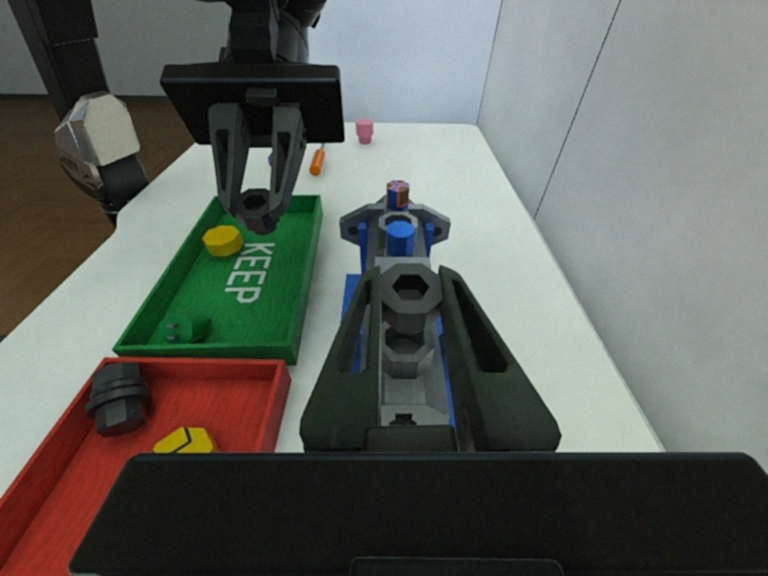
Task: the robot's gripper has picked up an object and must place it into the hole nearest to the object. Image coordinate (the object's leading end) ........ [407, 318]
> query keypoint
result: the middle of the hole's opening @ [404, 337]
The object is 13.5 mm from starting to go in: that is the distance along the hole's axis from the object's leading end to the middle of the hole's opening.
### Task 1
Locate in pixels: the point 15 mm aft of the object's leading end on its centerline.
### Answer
[409, 296]

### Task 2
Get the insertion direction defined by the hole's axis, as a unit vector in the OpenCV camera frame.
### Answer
[-0.01, 0.71, 0.71]

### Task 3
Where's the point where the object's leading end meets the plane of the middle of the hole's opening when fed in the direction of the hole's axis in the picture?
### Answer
[405, 337]

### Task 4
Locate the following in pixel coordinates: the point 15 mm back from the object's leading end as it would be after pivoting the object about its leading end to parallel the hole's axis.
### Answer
[409, 293]

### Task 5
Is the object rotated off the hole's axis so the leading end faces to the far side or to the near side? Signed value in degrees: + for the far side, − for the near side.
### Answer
5

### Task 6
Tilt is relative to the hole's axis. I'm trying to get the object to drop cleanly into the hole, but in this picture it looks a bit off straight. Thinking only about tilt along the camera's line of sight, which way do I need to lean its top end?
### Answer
Away from the camera
